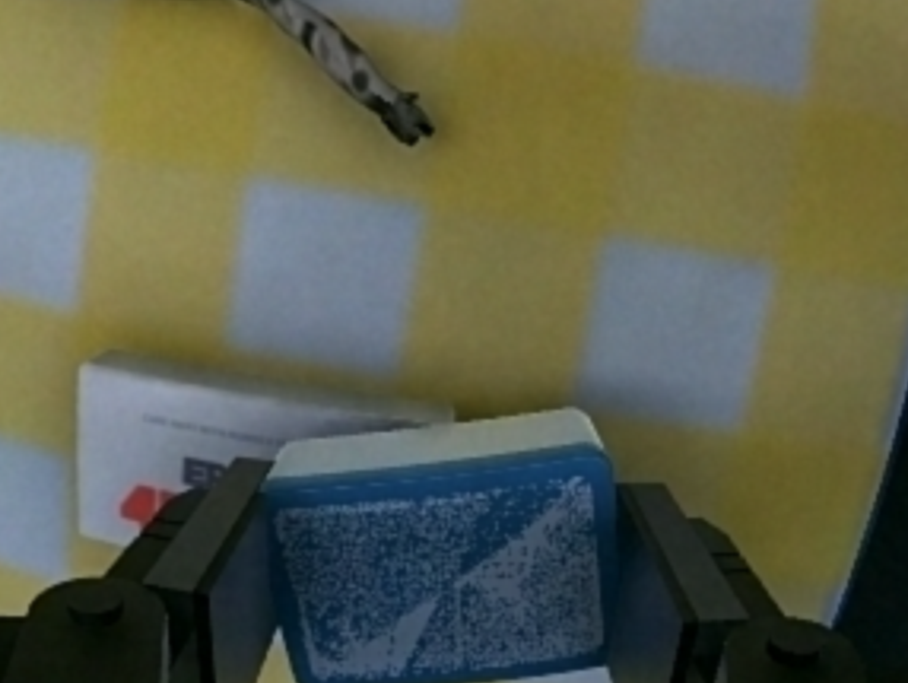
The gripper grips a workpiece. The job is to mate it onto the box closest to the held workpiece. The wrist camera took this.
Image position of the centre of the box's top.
(248, 491)

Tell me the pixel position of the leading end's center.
(446, 522)

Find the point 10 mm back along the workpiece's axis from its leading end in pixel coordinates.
(445, 555)

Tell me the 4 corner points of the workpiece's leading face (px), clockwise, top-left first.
(281, 439), (583, 402), (600, 590), (321, 621)

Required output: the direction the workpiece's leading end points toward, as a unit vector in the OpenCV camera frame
[0.00, -0.07, 1.00]

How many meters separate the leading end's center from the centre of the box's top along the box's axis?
0.0061 m

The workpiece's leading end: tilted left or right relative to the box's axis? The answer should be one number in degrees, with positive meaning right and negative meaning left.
-0.3

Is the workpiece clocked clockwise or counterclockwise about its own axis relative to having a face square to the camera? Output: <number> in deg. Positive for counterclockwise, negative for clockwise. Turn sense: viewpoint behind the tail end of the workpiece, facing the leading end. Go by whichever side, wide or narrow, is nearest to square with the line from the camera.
9.4

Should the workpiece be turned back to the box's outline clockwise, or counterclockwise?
clockwise

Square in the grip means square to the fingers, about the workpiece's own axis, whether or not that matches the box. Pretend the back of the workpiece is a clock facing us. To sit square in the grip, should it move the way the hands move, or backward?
It should move the way the hands move, 11.3°.

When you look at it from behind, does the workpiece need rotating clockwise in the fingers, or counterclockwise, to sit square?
clockwise

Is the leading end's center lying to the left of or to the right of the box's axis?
right

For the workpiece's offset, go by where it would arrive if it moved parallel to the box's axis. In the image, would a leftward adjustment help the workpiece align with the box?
Yes
